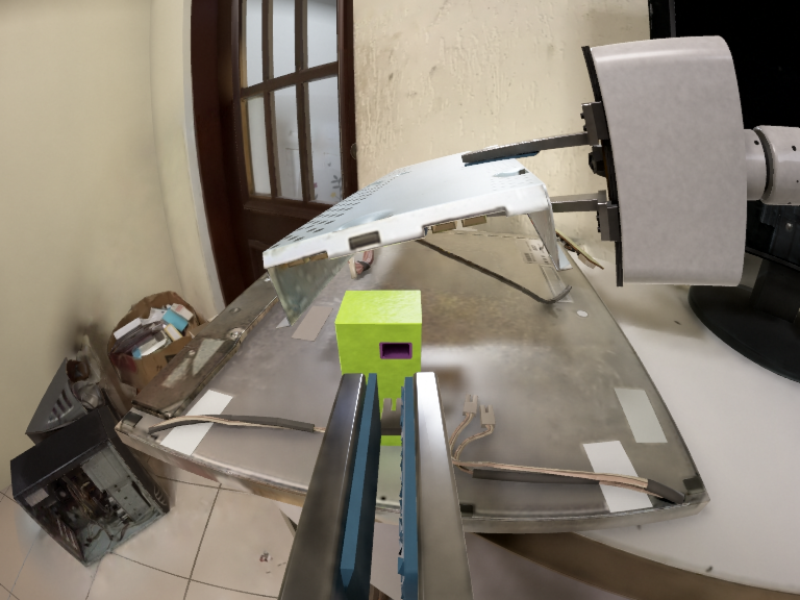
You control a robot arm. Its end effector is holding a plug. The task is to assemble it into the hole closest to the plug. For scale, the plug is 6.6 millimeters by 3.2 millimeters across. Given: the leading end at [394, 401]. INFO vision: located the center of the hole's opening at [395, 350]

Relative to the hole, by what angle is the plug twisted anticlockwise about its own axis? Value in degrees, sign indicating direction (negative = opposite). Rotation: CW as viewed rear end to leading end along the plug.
1
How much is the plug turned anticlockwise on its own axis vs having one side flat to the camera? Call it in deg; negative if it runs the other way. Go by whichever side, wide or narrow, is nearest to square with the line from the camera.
6
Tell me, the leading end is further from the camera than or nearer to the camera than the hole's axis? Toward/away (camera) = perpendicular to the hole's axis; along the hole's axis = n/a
Further
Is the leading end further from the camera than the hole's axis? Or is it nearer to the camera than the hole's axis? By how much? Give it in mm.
2.2 mm further
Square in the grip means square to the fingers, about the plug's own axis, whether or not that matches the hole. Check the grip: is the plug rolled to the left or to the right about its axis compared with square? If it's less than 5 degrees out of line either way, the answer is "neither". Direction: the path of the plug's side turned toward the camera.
neither
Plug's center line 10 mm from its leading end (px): [392, 424]
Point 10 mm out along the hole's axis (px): [394, 368]
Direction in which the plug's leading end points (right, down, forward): [0.04, -0.43, 0.90]
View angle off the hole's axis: 36 degrees
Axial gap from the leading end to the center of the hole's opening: 23.6 mm
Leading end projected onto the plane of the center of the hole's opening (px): [396, 355]
